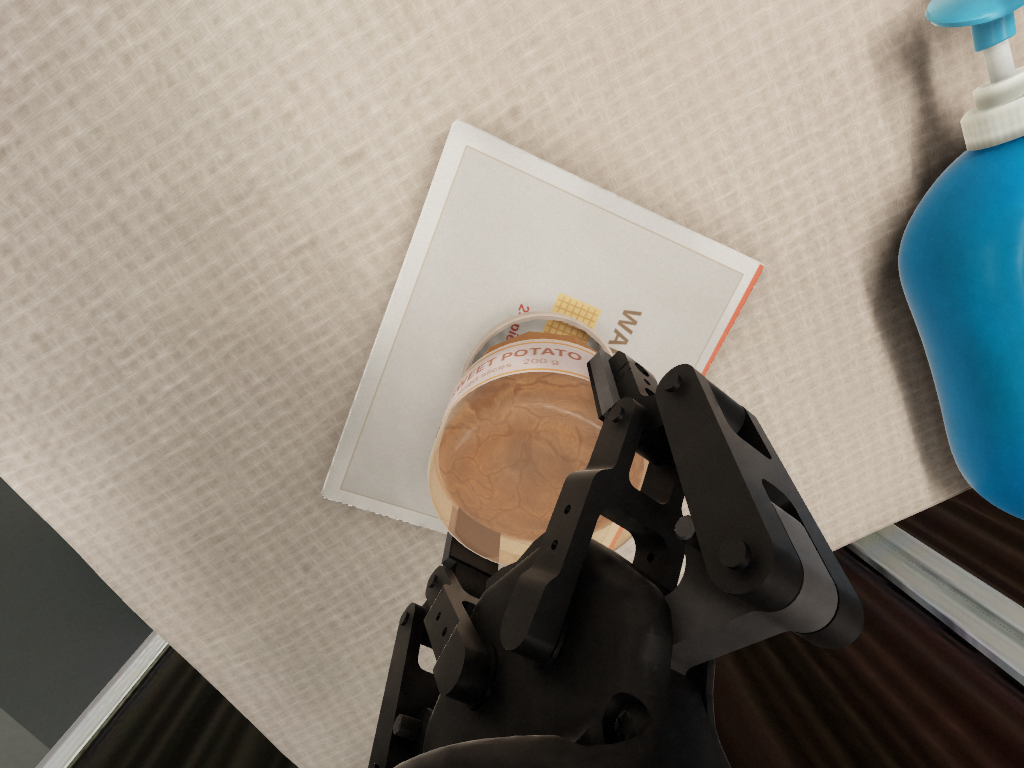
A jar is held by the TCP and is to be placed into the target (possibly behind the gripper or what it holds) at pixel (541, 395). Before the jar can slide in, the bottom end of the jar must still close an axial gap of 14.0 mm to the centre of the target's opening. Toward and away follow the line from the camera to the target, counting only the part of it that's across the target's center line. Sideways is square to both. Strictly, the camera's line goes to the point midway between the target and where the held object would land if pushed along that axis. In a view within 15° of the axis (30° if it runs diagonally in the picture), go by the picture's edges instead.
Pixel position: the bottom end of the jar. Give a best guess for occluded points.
(542, 405)
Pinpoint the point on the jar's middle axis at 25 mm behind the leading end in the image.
(540, 436)
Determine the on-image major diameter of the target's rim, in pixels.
154
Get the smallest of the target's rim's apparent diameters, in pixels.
144
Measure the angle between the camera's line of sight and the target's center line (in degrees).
19
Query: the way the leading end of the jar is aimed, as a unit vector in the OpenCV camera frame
[0.09, -0.50, 0.86]
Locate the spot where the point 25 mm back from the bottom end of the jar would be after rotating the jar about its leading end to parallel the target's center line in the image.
(549, 424)
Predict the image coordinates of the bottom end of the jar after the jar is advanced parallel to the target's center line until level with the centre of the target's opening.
(538, 396)
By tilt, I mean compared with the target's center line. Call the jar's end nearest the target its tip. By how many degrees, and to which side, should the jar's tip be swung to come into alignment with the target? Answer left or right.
12 degrees, left
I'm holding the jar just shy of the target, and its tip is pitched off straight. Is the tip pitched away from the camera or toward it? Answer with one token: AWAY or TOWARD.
TOWARD
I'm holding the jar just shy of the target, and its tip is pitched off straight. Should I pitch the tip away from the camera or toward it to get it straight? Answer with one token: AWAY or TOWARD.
AWAY
